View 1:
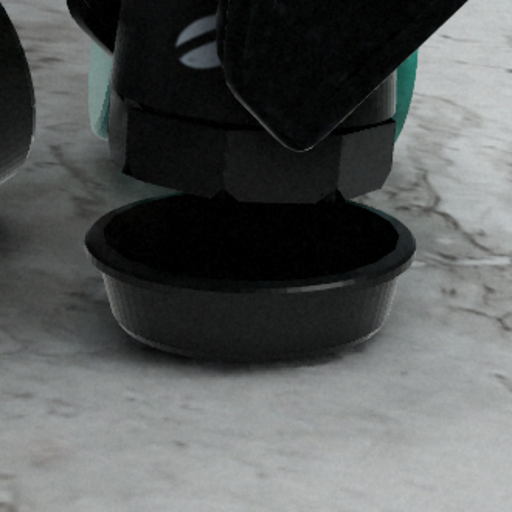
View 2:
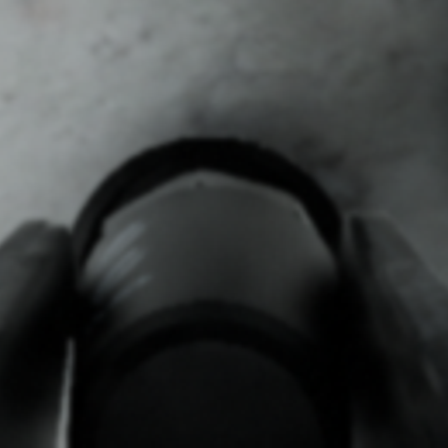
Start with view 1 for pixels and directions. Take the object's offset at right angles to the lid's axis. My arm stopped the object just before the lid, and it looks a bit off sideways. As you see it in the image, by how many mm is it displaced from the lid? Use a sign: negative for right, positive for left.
+1 mm

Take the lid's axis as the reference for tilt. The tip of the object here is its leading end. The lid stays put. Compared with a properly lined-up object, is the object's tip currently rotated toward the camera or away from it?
The tip is rotated 2° toward the camera.

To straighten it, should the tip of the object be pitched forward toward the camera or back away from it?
The tip should be pitched back away from the camera.

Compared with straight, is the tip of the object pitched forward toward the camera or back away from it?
The tip is pitched forward toward the camera.

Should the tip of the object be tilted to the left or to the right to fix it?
The tip should be tilted to the right.
